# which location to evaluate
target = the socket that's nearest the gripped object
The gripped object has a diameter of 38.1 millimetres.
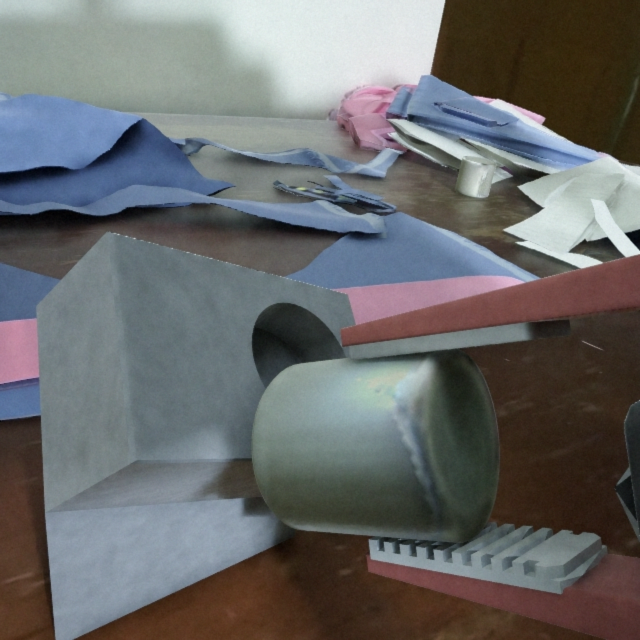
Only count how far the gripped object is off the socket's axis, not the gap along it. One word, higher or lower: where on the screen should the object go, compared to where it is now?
higher
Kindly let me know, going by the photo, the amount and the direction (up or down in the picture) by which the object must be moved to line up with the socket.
Up, 18.3 mm
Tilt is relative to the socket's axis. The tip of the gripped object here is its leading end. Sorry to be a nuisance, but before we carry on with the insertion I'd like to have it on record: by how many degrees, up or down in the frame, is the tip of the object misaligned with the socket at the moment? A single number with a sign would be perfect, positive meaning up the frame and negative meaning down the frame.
+18°
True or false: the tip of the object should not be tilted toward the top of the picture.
True
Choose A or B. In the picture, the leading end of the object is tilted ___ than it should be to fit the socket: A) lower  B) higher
B
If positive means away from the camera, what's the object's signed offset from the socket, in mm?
-28.0 mm
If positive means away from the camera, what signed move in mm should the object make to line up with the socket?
+28.0 mm
